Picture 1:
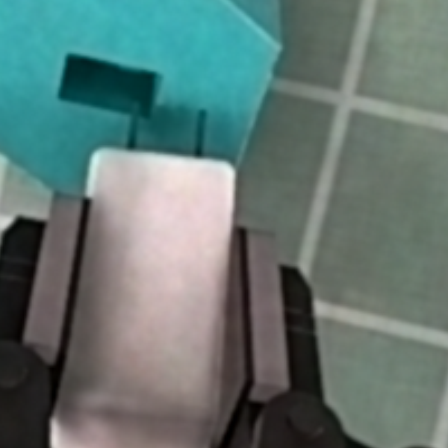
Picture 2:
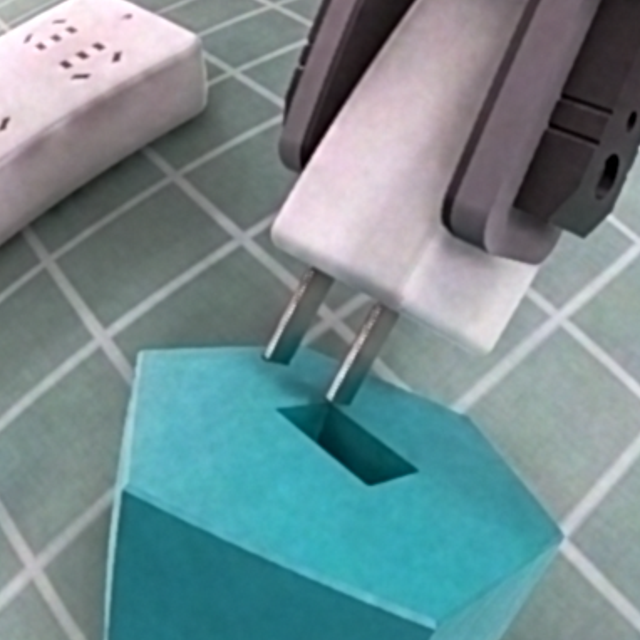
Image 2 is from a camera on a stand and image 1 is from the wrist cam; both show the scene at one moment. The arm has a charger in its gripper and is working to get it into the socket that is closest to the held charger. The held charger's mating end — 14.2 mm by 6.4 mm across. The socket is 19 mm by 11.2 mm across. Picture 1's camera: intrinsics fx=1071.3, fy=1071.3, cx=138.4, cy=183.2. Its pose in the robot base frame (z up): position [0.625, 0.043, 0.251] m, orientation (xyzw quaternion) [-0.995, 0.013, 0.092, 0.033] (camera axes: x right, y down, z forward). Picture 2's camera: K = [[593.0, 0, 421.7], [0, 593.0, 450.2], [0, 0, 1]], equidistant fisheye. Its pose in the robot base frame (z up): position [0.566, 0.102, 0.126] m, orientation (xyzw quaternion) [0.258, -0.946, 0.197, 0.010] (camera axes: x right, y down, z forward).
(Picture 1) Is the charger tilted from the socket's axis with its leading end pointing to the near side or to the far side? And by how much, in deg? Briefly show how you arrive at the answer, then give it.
Leading end at x=168, y=114
50 mm back along its center line: x=142, y=346
If it were straight, that would be at x=152, y=301
The difference has a component of 52.9 px to the far side
At about 4.24 px/mm, that's 52.9 / 4.24 = 12.5 mm
Its back end leans asin(12.5 / 50) = 14° that way, so its leading end points to the near side
=> Near side, 14 deg
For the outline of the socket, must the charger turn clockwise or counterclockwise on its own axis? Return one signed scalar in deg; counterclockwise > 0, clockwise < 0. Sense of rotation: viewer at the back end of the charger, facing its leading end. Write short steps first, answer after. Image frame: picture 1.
Across its leading end, its midline runs from x=132, y=110 to x=205, y=119
Matched to the socket, that would run from x=132, y=107 to x=204, y=122
So it's rolled about 8° counterclockwise
=> -8
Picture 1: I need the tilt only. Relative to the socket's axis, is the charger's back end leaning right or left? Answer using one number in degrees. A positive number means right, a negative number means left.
-1
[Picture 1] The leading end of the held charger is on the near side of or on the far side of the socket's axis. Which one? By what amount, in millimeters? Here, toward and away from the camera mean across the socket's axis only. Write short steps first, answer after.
Picture 1: leading end at x=168, y=114, socket at x=109, y=86
Picture 2: leading end at x=304, y=382, socket at x=346, y=439
Let g be the gap along the axis, d the offset away from picture 1's camera, and s the offset to the right in picture 1
s ≈ 11.9 mm
In picture 1 it looks 3.5 mm out along the axis: 0.57 g + 0.82 d - 0.04 s = 3.5
In picture 2 it looks 5.7 mm out along the axis: 0.9 g + 0.38 d + 0.21 s = 5.7
Solving: g = 2.1 mm, d = 3.4 mm
=> Far side, 3.4 mm
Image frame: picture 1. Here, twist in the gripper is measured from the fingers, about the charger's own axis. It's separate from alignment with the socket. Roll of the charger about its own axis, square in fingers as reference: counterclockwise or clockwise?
Counterclockwise
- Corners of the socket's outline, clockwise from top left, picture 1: x=66, y=51, x=164, y=74, x=151, y=120, x=56, y=98
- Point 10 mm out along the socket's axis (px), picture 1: x=104, y=117
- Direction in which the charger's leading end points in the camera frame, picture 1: [0.10, -0.81, 0.58]
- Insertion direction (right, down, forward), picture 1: [0.07, -0.64, 0.77]
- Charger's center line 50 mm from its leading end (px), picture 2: x=470, y=94
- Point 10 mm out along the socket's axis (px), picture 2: x=371, y=374
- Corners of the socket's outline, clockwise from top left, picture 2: x=273, y=408, x=329, y=401, x=420, y=471, x=368, y=486
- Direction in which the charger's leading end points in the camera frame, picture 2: [-0.49, 0.85, 0.18]
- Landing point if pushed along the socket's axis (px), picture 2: x=300, y=394
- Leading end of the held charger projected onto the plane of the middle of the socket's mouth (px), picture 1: x=169, y=108
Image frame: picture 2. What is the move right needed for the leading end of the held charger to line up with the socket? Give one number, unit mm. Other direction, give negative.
+8.4
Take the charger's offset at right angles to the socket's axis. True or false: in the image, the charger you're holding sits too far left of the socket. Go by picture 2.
True
